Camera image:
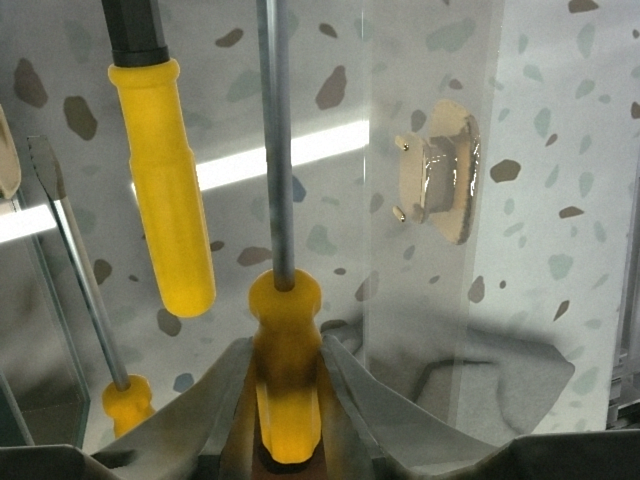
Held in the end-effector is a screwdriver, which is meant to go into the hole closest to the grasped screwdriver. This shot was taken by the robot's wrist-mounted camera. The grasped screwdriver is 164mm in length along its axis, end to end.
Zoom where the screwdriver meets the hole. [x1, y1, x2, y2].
[140, 210, 410, 480]
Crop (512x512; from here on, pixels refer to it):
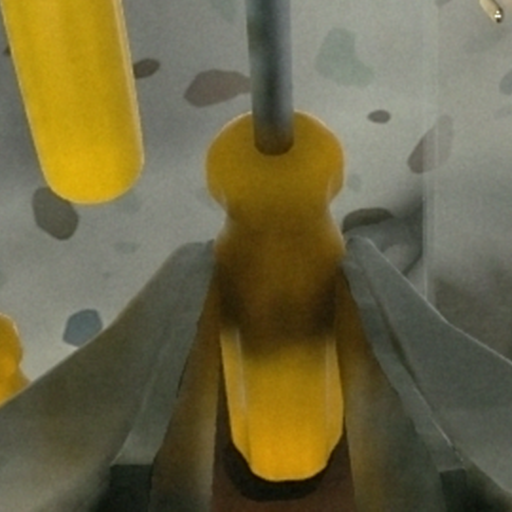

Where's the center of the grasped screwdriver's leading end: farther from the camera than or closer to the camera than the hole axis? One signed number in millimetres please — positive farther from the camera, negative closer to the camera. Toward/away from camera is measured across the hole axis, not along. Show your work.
Leading end at (287, 436), hole at (277, 454)
Gap along the axis ≈ 4.1 mm
Pushed straight in, it lands at (288, 453)
Its miss has a component of 0.8 px farther from the camera
Scale that way ≈ 4.93 px/mm
Offset = 0.8 / 4.93 = 0.2 mm
Final answer: 0.2

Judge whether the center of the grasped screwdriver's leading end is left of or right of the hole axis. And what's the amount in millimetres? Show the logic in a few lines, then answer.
Leading end at (287, 436), hole at (277, 454)
Gap along the axis ≈ 4.1 mm
Pushed straight in, it lands at (288, 453)
Its miss has a component of 10.7 px right
Scale that way ≈ 6.02 px/mm
Offset = 10.7 / 6.02 = 1.8 mm
Final answer: 1.8 mm right

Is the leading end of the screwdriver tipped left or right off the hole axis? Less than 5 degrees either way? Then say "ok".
ok

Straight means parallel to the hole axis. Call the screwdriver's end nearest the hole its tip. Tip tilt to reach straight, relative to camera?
11° toward the camera.

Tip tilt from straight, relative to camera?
11° away from the camera.

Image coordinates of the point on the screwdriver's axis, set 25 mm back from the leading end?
(283, 347)

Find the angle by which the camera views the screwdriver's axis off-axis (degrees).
30

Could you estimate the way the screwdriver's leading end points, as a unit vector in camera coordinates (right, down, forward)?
[-0.01, 0.77, 0.64]
